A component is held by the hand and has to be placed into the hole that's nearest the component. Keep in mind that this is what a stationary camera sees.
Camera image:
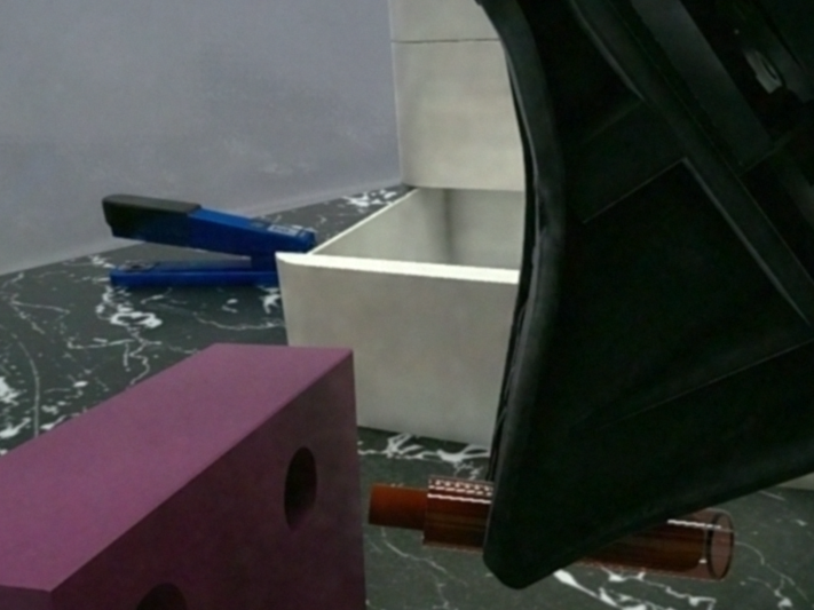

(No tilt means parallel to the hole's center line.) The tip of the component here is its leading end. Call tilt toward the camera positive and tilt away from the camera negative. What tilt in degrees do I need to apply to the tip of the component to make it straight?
-13°

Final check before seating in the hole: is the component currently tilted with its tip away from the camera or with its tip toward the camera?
It is tilted with its tip 13° toward the camera.

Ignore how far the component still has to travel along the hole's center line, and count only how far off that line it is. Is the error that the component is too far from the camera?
Yes

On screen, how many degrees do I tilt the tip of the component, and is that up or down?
2°, down

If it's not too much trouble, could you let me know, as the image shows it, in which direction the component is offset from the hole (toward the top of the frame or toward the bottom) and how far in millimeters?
Toward the bottom of the frame, 1.7 mm

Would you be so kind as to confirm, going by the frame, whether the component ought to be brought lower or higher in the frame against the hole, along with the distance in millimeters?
Higher, 1.7 mm
